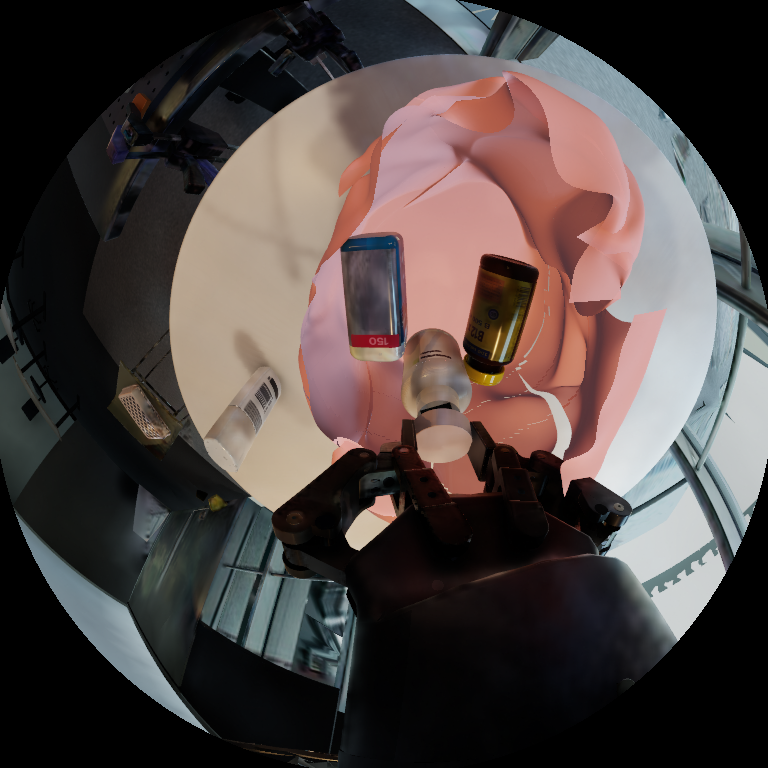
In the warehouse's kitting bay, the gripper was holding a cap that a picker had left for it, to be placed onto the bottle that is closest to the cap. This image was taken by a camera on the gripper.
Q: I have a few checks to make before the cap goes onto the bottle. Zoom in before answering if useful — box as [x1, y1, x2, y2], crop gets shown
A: [380, 370, 480, 470]
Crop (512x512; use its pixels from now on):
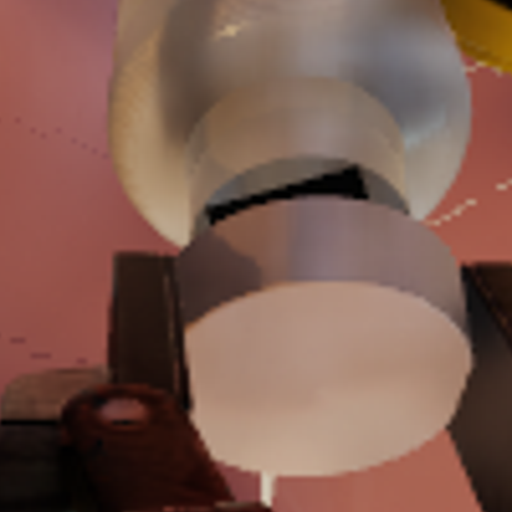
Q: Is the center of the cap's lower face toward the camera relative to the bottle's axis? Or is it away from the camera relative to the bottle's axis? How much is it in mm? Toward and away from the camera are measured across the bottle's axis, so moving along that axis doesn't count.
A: 1.9 mm toward
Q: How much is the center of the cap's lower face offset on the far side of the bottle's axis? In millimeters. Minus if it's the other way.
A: -1.9
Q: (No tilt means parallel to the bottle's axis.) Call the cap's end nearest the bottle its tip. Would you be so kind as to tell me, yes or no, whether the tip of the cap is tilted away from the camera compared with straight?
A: No
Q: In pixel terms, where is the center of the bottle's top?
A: (302, 243)
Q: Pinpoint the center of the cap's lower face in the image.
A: (309, 306)
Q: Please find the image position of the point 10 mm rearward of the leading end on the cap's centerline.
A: (314, 368)
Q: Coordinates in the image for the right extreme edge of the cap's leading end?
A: (461, 290)
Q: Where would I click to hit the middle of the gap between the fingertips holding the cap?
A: (307, 329)
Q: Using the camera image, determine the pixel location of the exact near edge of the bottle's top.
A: (293, 155)
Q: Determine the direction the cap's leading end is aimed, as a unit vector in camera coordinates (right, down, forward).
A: [0.09, -0.63, 0.77]
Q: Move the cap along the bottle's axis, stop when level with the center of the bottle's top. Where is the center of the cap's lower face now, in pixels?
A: (302, 233)
